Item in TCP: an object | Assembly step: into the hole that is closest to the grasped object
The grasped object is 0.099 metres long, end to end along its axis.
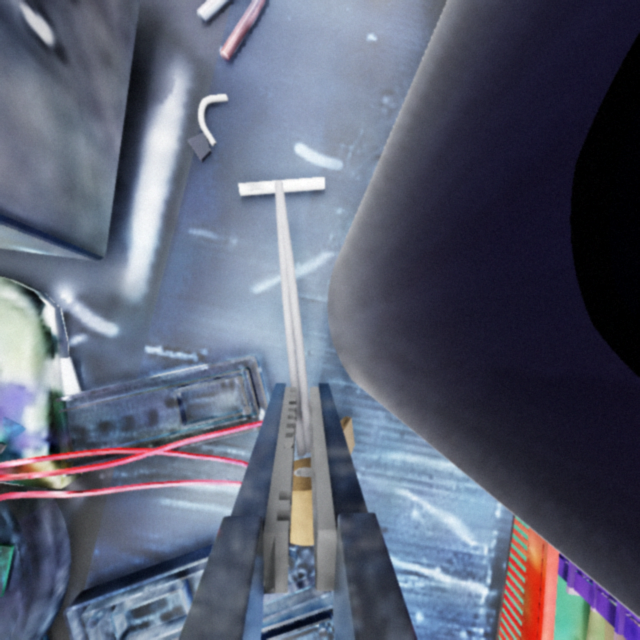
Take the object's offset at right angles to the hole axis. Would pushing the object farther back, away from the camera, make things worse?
Yes
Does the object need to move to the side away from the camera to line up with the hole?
No
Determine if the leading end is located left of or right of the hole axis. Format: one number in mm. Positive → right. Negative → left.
-0.1
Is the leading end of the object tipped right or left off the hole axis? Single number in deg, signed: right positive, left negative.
-1
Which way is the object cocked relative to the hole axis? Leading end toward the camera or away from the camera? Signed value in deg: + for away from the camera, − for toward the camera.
-1
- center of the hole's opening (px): (308, 472)
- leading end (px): (305, 454)
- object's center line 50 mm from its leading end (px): (291, 311)
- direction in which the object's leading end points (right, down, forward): [0.11, 0.99, -0.08]
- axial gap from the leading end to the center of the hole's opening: 2.3 mm
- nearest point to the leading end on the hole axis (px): (307, 464)
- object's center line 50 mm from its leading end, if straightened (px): (290, 311)
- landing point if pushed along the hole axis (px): (306, 461)
